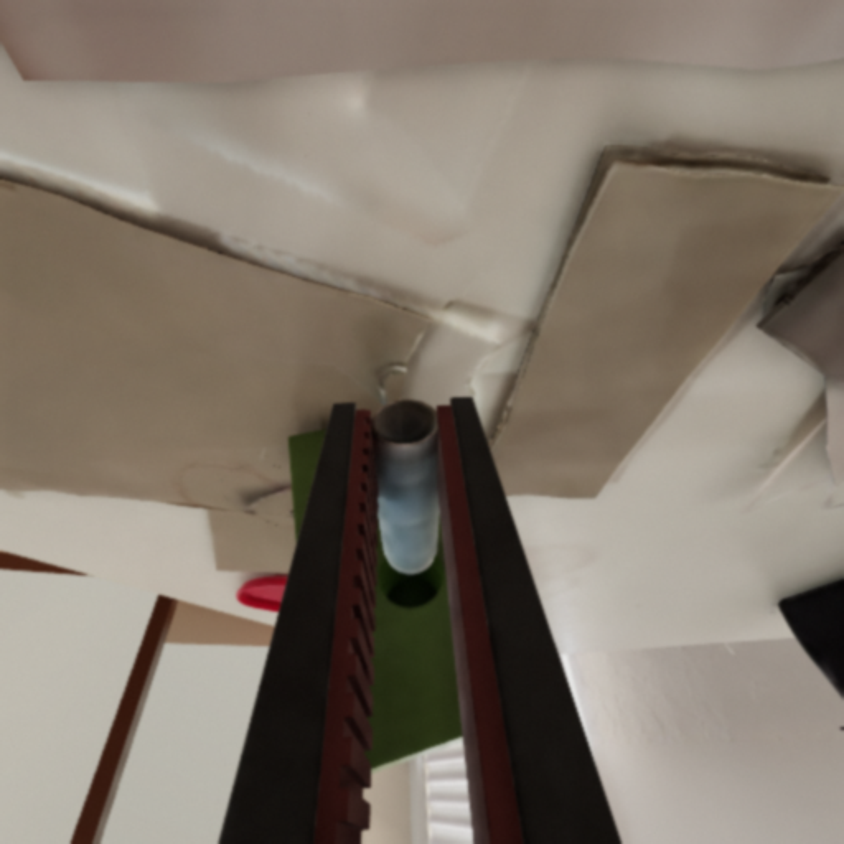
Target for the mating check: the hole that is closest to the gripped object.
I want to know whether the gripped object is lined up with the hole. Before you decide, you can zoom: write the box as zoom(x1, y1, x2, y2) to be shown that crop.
zoom(340, 380, 610, 650)
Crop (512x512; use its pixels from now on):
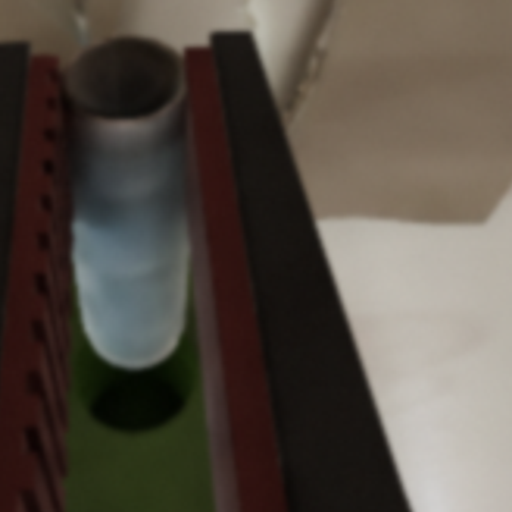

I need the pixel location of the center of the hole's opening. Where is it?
[135, 369]

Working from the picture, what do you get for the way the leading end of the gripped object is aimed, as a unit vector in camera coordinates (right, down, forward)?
[0.00, 0.73, 0.68]

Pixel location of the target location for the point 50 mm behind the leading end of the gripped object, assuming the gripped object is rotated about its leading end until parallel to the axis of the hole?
[126, 134]

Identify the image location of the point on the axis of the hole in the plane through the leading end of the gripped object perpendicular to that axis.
[133, 318]

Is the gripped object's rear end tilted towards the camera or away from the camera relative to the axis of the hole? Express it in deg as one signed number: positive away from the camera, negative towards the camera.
6

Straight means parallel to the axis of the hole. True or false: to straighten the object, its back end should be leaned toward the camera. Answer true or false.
true

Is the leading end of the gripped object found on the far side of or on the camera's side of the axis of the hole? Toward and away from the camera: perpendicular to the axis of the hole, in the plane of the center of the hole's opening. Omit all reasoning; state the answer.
Camera's side

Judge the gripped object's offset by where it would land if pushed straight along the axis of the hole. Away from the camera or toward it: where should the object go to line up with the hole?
Away from it

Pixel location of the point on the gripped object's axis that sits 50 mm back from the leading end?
[125, 97]

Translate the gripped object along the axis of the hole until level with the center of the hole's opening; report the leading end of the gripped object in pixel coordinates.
[137, 379]

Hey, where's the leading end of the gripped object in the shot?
[135, 328]
